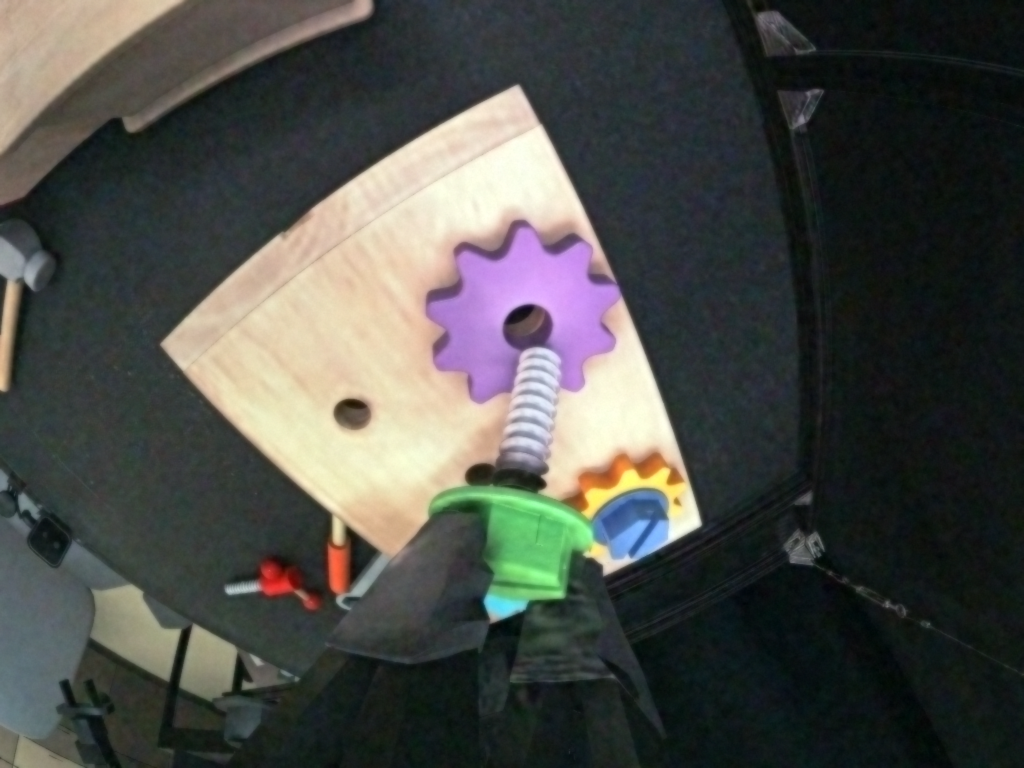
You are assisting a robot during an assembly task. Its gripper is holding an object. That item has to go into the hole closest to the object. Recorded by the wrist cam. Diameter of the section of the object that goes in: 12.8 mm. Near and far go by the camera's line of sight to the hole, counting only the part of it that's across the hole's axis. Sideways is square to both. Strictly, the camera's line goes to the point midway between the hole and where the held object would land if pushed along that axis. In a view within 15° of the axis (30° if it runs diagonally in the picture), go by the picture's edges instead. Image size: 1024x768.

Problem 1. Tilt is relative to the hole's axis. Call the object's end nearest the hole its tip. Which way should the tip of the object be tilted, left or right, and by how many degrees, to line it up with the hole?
Left, 24.7 degrees
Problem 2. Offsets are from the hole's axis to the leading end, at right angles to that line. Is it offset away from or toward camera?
Away
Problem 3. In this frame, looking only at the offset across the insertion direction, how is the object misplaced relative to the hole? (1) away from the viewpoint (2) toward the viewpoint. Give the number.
1
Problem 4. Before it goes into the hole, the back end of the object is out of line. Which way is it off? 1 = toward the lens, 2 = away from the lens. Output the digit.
2
